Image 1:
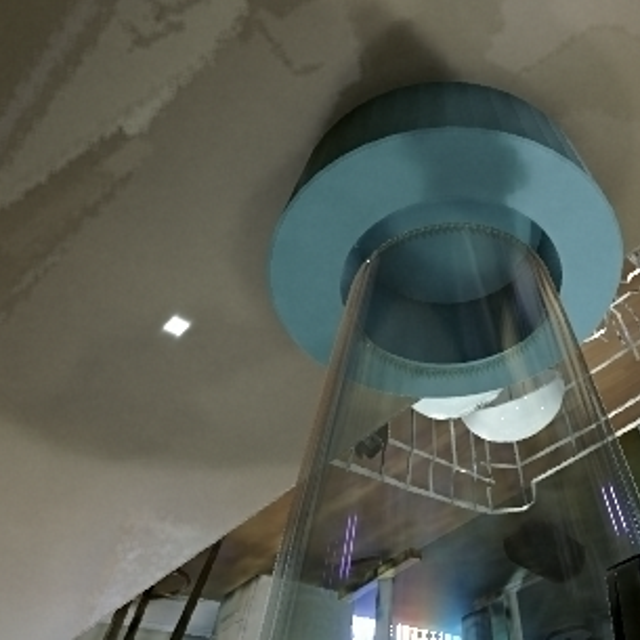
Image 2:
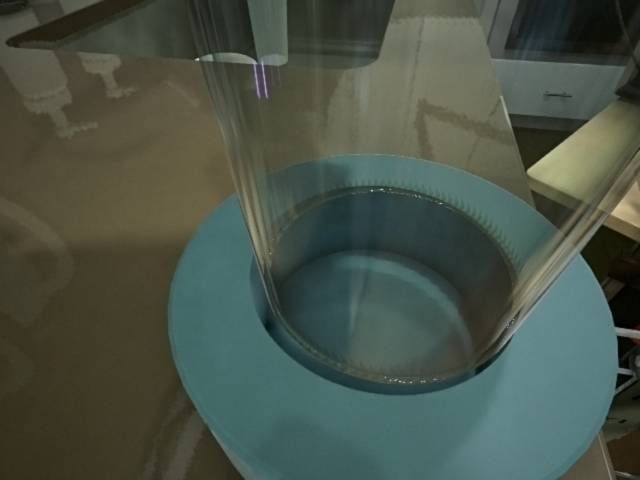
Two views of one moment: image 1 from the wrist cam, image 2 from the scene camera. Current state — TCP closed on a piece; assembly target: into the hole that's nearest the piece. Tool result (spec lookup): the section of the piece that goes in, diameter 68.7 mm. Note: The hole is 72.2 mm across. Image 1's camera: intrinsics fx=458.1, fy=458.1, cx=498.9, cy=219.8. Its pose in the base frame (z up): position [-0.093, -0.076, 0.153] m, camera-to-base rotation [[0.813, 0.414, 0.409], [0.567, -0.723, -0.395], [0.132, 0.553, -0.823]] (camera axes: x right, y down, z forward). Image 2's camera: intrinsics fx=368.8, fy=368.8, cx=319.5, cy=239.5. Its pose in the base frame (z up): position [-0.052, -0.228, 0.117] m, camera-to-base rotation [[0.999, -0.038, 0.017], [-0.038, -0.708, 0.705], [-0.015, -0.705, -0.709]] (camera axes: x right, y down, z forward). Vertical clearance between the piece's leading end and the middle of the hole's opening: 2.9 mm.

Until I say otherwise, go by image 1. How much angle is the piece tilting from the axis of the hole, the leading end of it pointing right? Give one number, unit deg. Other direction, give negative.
0

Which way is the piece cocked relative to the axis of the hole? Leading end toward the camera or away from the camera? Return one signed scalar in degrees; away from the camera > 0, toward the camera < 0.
0

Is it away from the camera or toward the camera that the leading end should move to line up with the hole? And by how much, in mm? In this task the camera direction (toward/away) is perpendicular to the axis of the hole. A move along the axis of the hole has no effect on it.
2.9 mm toward

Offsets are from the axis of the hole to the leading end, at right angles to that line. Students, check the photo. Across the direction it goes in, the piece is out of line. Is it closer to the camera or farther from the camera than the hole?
Farther

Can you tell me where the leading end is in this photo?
(453, 304)

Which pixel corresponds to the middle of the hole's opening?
(454, 291)

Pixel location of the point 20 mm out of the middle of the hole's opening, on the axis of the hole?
(458, 337)

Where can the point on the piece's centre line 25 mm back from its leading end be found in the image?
(457, 366)

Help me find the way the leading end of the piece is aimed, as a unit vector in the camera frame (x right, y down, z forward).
[-0.13, -0.55, 0.83]

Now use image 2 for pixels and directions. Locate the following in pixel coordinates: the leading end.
(387, 264)

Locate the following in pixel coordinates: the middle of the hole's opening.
(380, 264)

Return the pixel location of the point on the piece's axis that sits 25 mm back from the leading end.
(400, 189)

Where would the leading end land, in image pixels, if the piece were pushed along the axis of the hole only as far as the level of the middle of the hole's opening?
(386, 272)

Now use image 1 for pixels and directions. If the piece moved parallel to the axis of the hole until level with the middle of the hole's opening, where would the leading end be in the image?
(453, 298)
